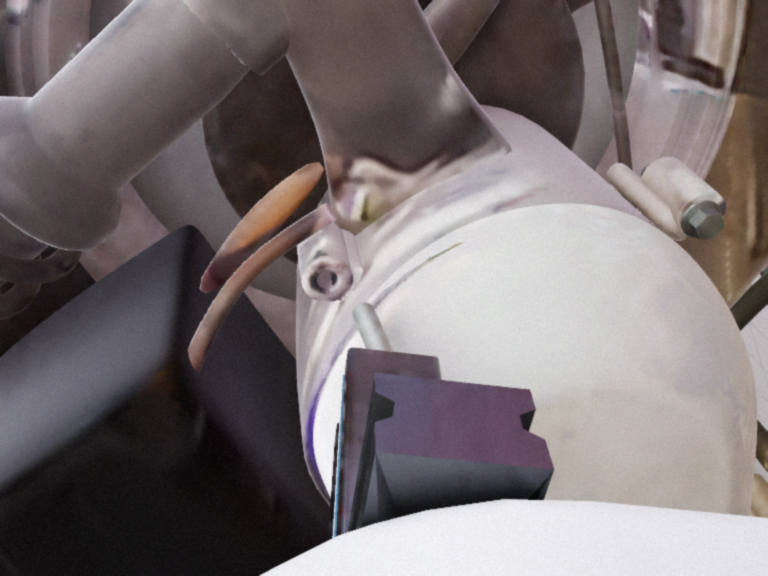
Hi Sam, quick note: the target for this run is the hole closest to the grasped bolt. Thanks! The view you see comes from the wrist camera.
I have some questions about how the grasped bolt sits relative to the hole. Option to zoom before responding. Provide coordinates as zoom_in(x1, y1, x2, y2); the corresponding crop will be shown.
zoom_in(250, 210, 420, 380)
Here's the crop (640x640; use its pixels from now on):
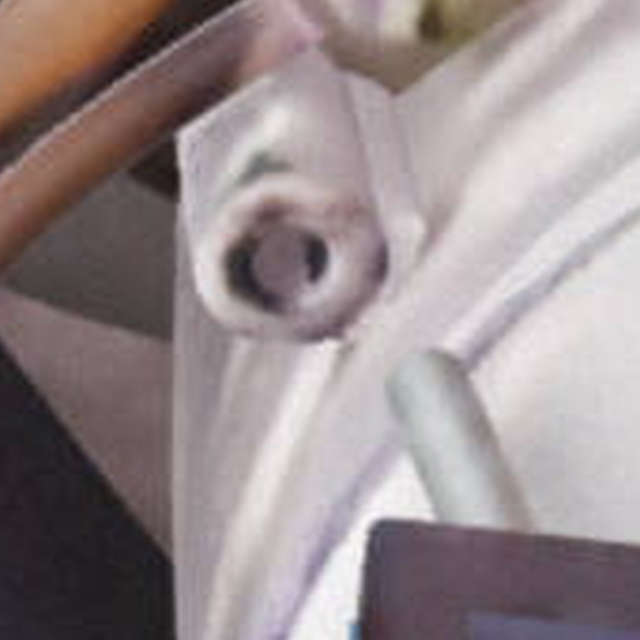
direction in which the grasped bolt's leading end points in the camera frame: [-0.27, -0.53, 0.81]
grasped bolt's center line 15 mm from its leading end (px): (480, 507)
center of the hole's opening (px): (292, 269)
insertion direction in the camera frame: [-0.15, -0.55, 0.82]
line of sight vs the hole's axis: 33.2 degrees
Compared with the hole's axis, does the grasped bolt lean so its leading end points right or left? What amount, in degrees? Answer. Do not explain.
left, 6.8 degrees
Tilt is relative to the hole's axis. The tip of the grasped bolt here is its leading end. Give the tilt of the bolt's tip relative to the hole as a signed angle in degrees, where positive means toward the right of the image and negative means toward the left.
-6.8°
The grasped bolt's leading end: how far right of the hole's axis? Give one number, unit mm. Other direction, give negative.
7.8
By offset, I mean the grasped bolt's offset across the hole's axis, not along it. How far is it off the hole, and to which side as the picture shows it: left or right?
7.8 mm to the right
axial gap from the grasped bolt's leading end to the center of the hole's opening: 22.0 mm
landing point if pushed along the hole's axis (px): (387, 212)
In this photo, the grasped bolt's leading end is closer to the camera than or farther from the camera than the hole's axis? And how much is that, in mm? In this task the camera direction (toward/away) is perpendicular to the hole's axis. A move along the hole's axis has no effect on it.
closer, 3.5 mm
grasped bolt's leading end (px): (423, 379)
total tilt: 6.8 degrees
